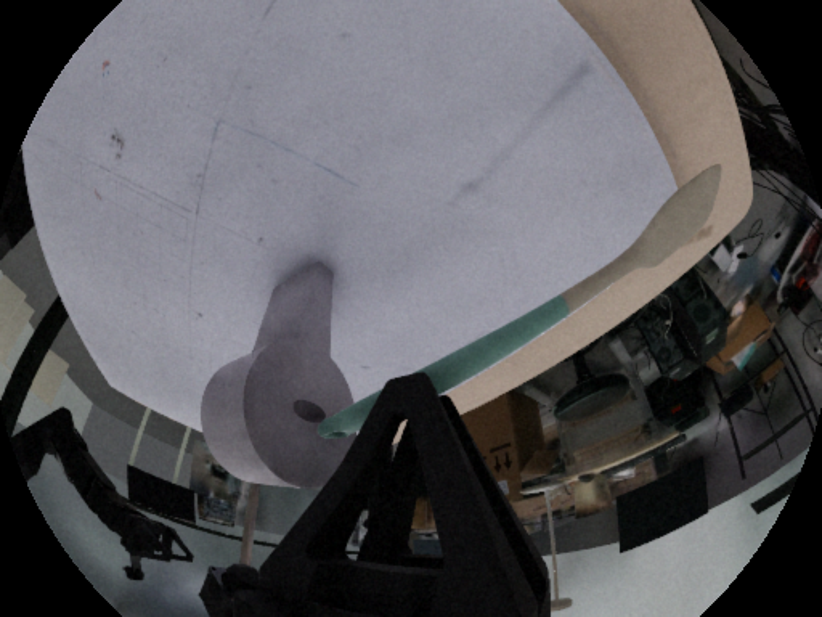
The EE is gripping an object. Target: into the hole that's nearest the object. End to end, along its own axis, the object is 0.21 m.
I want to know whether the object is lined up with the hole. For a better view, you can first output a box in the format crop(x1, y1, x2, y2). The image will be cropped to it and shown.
crop(220, 350, 390, 520)
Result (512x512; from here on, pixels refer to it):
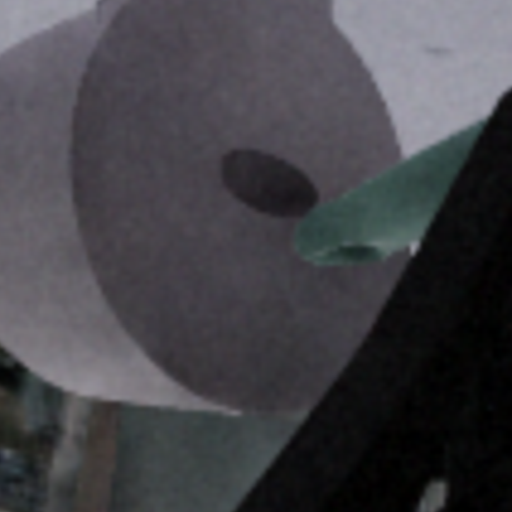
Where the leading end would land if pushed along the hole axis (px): [271, 256]
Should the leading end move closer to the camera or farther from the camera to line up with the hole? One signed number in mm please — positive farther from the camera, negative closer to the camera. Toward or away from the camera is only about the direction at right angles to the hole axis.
3
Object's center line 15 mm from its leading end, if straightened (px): [386, 242]
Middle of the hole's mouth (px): [271, 184]
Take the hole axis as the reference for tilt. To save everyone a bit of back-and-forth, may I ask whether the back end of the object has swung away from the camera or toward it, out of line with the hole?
Away
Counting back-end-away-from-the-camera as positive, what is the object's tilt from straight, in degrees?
7 degrees
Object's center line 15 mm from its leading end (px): [386, 217]
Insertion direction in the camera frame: [-0.87, 0.33, 0.36]
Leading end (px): [305, 252]
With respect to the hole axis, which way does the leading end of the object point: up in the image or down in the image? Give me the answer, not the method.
Down
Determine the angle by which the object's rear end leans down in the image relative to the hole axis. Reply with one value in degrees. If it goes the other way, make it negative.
-13
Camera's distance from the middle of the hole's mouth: 13.5 cm
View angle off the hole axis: 44°
